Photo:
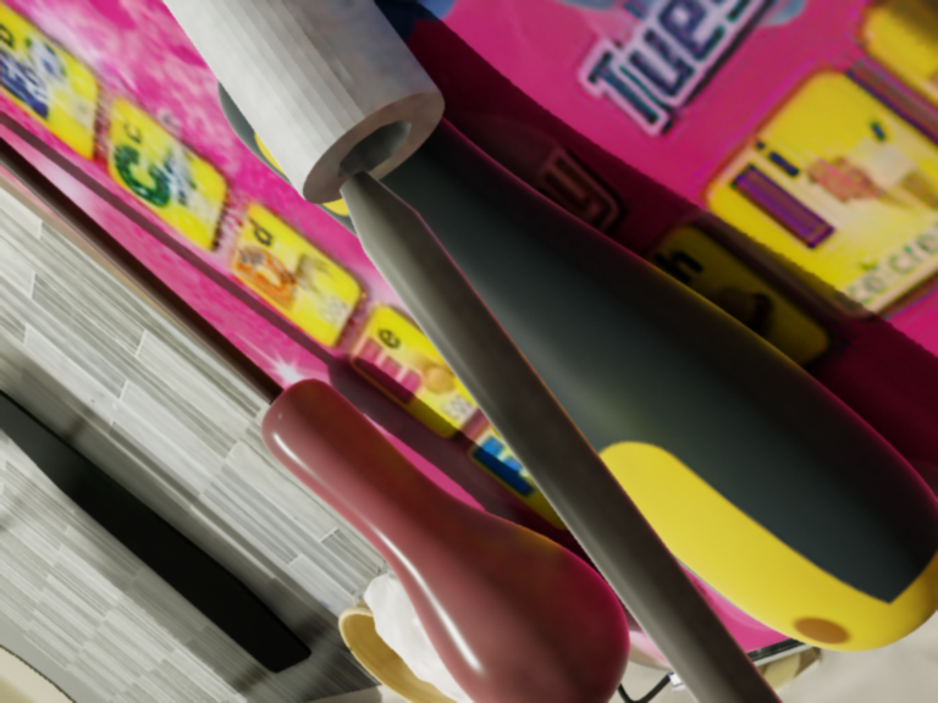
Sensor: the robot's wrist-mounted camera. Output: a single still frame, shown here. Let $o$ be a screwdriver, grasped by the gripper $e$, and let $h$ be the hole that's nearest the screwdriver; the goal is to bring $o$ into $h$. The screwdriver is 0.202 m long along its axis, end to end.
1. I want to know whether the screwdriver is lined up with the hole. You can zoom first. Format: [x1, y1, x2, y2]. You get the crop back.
[190, 70, 500, 380]
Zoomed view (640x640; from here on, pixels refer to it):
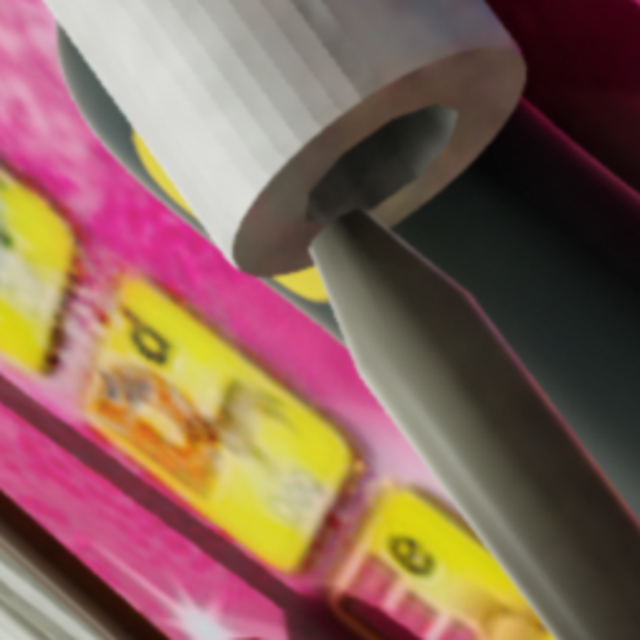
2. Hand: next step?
Tilt the screwdriver's rear end 4 degrees toward the viewer, pivoting on its leading end. Shift the screwdriver 3.4 mm to the right. Then push it straight in.
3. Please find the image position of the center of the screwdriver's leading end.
(336, 229)
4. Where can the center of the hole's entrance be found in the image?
(381, 166)
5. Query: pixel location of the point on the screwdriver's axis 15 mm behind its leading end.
(526, 485)
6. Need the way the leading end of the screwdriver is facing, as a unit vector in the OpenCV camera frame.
[-0.59, -0.80, 0.07]
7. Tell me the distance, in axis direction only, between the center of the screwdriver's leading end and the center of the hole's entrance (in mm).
1.0 mm
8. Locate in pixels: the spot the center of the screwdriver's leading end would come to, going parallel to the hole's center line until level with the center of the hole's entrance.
(324, 212)
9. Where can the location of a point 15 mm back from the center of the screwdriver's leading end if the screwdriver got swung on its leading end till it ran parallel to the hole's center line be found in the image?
(520, 485)
